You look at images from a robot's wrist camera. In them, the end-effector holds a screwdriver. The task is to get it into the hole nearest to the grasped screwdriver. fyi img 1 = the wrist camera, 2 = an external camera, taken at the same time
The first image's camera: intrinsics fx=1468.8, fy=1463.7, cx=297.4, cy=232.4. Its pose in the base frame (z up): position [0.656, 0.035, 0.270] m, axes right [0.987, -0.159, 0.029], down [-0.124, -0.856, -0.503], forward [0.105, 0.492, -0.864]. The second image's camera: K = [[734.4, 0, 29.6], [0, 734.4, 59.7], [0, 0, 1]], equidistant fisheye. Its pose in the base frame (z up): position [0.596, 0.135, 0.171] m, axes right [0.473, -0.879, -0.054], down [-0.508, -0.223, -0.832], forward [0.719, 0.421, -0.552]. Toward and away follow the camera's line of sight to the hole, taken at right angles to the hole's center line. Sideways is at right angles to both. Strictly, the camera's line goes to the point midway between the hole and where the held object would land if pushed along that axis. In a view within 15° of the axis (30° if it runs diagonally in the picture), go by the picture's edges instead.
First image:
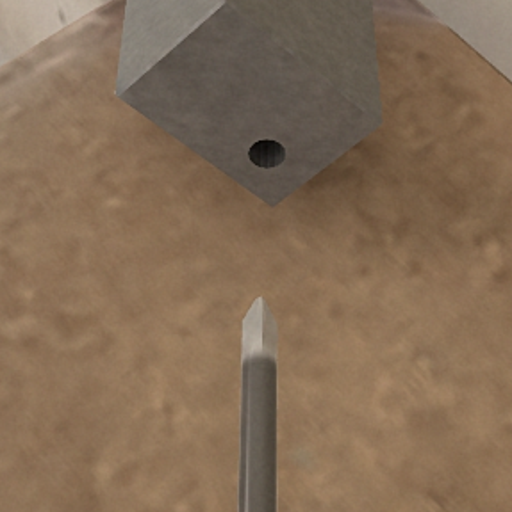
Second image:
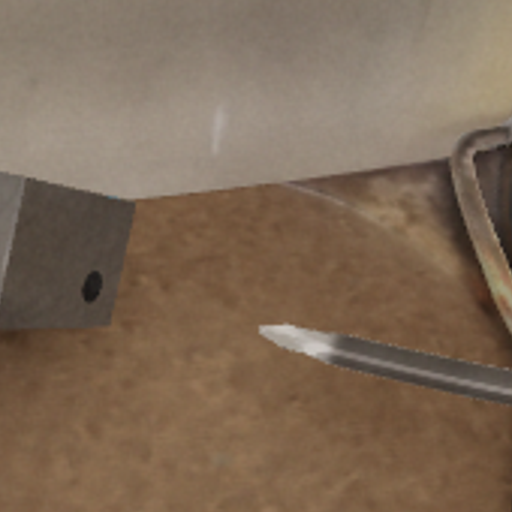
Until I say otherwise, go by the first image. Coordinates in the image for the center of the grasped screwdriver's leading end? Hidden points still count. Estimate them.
[260, 298]
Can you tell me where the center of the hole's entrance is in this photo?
[267, 154]
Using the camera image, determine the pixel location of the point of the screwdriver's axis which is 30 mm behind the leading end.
[257, 456]
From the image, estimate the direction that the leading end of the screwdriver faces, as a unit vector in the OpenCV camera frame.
[-0.01, -0.71, 0.71]
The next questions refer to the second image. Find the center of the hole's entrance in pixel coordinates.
[92, 287]
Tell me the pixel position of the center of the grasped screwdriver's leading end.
[260, 329]
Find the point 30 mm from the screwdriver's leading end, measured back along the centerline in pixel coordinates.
[430, 371]
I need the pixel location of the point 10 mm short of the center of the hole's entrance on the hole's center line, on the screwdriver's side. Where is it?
[134, 298]
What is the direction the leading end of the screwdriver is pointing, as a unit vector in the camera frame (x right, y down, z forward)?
[-0.75, -0.08, 0.66]
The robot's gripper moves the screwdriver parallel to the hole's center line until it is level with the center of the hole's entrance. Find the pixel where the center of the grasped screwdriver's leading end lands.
[87, 284]
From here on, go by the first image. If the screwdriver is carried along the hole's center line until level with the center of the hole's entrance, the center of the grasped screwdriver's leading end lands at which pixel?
[261, 146]
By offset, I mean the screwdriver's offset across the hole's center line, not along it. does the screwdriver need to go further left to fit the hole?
no
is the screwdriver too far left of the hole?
yes
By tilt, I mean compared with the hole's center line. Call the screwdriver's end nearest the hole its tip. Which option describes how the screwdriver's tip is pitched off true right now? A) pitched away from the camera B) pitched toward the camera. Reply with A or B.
B
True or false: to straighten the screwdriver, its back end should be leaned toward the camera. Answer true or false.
true
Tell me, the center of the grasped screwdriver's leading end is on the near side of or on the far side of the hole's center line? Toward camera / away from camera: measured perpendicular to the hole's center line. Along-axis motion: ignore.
Near side
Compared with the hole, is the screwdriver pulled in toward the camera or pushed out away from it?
Pulled in
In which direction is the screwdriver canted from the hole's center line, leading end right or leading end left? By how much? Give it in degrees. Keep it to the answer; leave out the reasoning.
Right, 0.5 degrees
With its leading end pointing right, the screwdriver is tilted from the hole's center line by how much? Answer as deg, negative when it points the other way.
0.5
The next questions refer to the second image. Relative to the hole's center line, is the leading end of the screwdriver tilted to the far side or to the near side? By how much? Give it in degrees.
Near side, 0.9 degrees
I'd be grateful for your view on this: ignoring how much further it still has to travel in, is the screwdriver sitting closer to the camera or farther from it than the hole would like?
closer
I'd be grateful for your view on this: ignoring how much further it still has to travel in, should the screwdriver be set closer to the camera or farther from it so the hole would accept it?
farther
